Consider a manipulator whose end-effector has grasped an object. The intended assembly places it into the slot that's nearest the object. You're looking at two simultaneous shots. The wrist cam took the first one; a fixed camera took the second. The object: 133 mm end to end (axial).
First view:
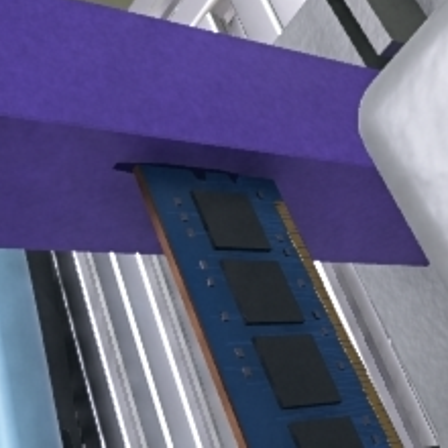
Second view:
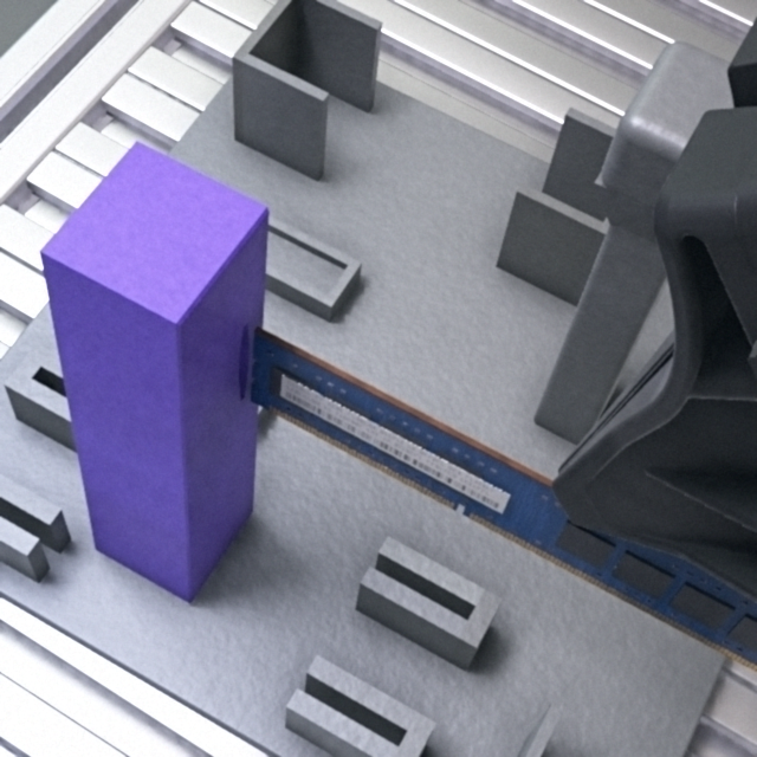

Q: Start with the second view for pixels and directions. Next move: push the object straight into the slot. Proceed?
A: Not yet. Move the object 0.8 mm toward the bottom of the picture and 2.6 mm toward the viewer. Then slide it straight in.
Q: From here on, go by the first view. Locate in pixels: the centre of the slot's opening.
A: (189, 174)
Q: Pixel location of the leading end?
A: (206, 174)
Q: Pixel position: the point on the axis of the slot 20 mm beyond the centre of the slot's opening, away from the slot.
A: (230, 273)
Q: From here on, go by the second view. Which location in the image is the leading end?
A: (253, 365)
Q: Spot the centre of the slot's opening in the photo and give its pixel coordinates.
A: (243, 364)
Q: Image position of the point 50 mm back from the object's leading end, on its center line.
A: (452, 470)
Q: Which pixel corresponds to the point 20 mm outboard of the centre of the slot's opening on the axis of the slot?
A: (322, 406)
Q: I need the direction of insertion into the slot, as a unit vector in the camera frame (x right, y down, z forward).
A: [-0.87, -0.46, 0.17]
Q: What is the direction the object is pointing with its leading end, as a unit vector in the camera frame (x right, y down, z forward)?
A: [-0.87, -0.46, 0.16]
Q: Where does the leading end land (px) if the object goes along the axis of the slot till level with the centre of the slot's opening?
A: (248, 362)
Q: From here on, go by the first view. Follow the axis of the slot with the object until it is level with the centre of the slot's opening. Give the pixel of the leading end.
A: (204, 168)
